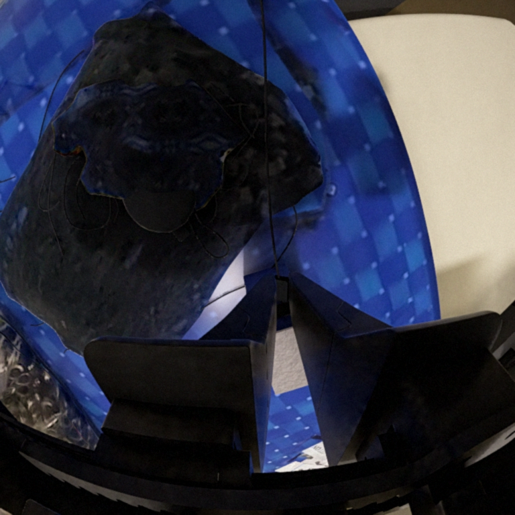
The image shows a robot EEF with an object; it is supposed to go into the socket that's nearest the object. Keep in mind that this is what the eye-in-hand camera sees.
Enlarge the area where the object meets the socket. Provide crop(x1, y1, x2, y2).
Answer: crop(210, 220, 330, 340)
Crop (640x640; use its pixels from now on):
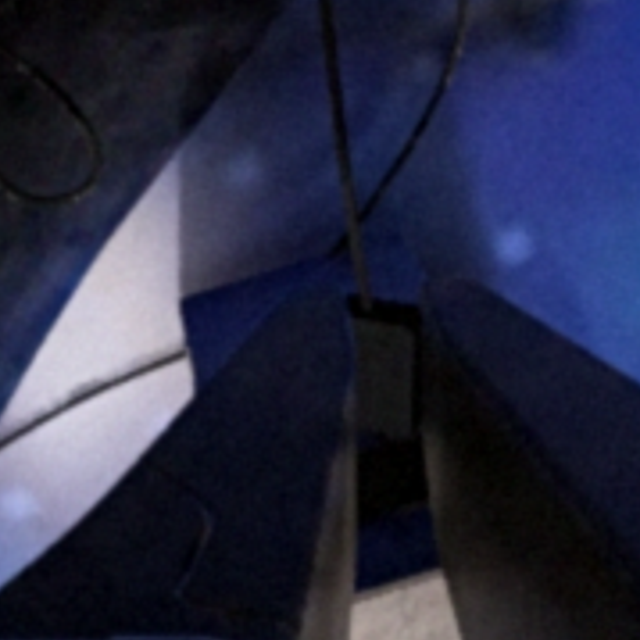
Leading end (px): (377, 428)
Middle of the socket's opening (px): (388, 476)
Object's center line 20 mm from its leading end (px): (378, 202)
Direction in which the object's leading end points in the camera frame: [0.04, 0.90, 0.43]
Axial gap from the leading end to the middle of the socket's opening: 4.7 mm
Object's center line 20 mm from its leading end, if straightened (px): (317, 205)
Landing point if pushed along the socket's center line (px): (390, 474)

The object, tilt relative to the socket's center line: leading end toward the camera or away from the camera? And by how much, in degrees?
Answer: 4 degrees away

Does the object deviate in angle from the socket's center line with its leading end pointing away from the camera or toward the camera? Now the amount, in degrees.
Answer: 4 degrees away

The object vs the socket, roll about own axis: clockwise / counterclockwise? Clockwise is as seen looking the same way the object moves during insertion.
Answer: Clockwise

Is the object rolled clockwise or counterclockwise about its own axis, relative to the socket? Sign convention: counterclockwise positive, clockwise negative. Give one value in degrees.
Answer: -33

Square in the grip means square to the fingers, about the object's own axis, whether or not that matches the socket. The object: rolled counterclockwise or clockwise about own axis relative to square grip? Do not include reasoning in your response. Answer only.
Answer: Clockwise

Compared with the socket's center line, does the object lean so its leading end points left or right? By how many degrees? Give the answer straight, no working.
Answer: 13 degrees left
